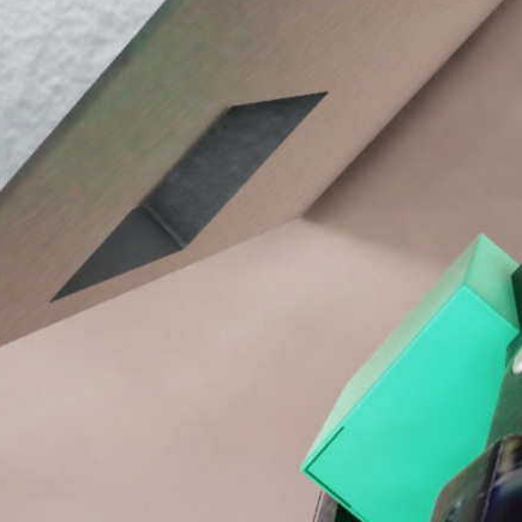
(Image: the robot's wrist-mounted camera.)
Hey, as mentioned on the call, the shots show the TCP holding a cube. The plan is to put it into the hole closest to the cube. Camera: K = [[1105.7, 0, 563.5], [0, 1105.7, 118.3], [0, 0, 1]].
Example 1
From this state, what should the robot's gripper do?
Tilt the cube's back end 5° to the left and 6° nearer to the camera, pivoting on its leading end. Turn it 6° anticlockwise, as seen from its back end. Shift the cube 5.0 mm to the left and 3.1 mm nearer to the camera. Then slide it straight in.
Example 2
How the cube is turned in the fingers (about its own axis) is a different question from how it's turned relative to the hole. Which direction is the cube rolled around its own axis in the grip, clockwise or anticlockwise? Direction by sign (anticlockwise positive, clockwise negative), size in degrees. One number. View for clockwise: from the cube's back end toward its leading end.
-5
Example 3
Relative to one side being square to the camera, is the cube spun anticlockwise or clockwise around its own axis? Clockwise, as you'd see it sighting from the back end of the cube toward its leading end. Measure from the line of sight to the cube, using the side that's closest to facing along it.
anticlockwise
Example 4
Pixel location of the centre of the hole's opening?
(201, 187)
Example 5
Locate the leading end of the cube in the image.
(398, 339)
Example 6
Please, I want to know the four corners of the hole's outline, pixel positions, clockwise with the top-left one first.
(223, 107), (329, 91), (184, 249), (47, 303)
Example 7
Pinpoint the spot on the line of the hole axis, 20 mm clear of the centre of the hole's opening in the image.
(293, 281)
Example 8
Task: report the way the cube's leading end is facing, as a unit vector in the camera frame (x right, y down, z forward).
[-0.75, -0.66, -0.07]
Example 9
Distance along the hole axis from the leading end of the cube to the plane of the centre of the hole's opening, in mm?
37.1 mm
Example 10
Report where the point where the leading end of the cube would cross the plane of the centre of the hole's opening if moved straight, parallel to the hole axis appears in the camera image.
(230, 168)
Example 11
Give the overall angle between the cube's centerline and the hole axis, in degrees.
8°
